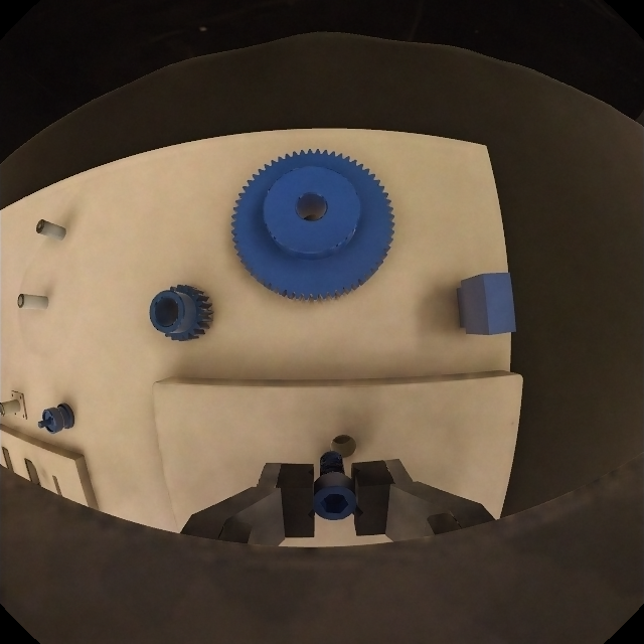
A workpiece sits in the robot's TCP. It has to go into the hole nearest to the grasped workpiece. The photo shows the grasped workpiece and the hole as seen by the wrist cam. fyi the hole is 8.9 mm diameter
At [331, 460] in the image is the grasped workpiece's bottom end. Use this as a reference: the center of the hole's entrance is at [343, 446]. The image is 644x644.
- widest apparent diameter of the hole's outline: 25 px
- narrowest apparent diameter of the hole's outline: 22 px
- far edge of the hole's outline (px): [344, 457]
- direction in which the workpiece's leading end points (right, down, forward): [0.00, 0.00, 1.00]
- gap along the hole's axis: 2 mm
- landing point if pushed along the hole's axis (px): [331, 458]
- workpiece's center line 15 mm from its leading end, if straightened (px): [332, 480]
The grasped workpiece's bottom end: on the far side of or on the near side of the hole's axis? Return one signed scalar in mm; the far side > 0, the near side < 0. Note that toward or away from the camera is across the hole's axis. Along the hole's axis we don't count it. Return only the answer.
+4
